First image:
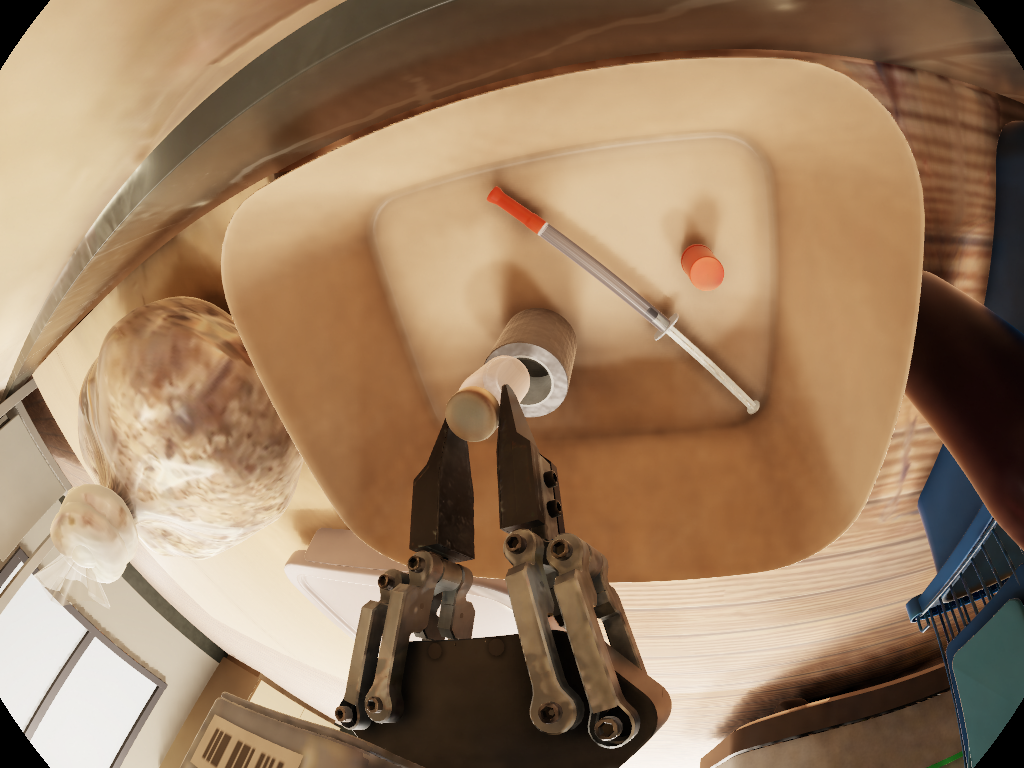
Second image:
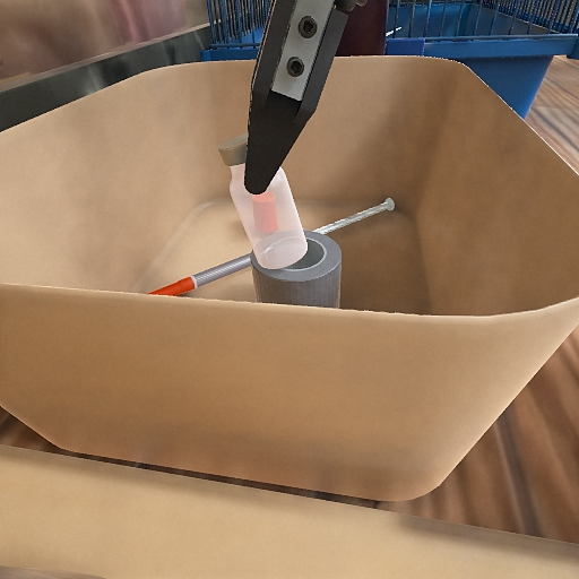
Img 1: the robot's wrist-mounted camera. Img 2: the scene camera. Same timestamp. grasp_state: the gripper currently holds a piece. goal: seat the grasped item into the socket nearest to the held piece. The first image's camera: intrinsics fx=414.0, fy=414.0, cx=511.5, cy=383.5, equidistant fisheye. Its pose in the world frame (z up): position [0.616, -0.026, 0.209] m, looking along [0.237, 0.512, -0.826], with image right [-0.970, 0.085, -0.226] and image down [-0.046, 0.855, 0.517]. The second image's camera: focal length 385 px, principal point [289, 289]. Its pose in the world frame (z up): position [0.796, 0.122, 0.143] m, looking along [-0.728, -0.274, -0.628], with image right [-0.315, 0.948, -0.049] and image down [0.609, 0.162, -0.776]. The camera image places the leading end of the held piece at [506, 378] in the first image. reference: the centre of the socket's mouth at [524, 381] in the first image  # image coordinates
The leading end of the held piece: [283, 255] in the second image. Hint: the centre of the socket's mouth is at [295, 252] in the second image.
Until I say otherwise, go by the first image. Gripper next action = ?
Swing the piece's back end 6° right and 14° farther from the camera, pivoting on its leading end. Move the piece 8 mm right. Then slide it straight in.

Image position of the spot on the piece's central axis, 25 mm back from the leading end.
[491, 394]

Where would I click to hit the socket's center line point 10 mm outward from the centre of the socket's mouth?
[519, 393]

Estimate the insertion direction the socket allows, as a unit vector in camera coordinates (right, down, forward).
[0.23, -0.52, 0.83]

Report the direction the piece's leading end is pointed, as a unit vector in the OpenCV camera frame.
[0.24, -0.28, 0.93]

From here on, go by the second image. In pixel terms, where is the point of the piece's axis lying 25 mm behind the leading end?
[265, 204]

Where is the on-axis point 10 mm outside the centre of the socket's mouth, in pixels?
[294, 233]

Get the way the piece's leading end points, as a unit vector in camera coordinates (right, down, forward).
[0.29, 0.79, 0.53]

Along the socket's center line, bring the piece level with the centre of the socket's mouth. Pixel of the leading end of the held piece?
[283, 261]

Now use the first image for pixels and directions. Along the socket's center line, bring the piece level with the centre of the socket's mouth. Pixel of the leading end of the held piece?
[508, 375]

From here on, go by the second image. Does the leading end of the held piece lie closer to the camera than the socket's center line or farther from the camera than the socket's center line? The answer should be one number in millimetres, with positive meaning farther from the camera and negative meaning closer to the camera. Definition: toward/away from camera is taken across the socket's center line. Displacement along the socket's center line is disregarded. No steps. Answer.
-6
